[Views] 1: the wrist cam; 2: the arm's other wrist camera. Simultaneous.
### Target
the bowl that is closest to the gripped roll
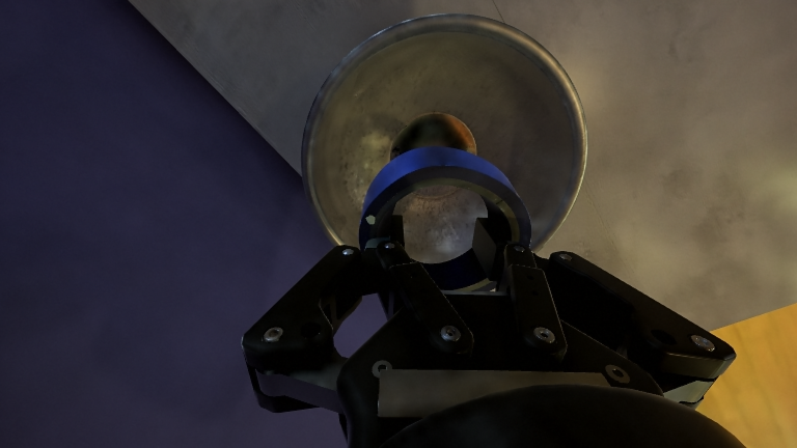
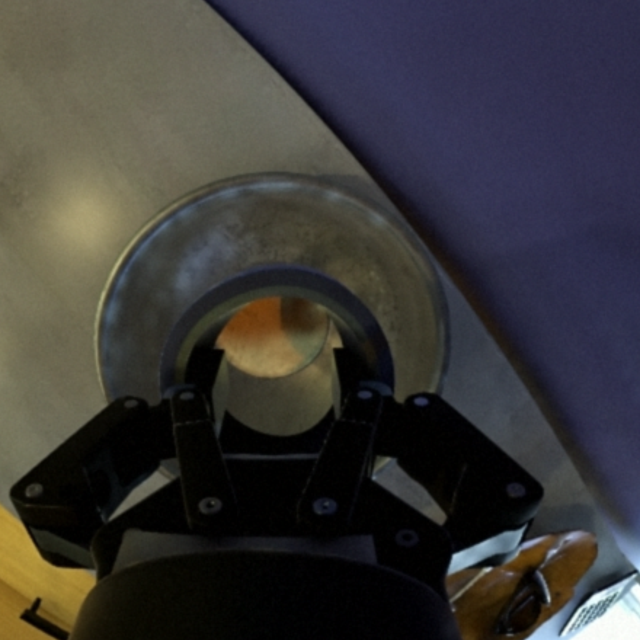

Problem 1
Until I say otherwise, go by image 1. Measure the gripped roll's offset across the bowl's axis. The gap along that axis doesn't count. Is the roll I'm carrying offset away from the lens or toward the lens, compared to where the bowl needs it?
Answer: It's offset away from the lens.

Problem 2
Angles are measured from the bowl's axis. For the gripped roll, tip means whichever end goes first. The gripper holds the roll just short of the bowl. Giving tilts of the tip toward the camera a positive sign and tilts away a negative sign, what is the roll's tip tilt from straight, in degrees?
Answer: +5°

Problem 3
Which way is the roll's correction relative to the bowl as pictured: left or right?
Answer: Right
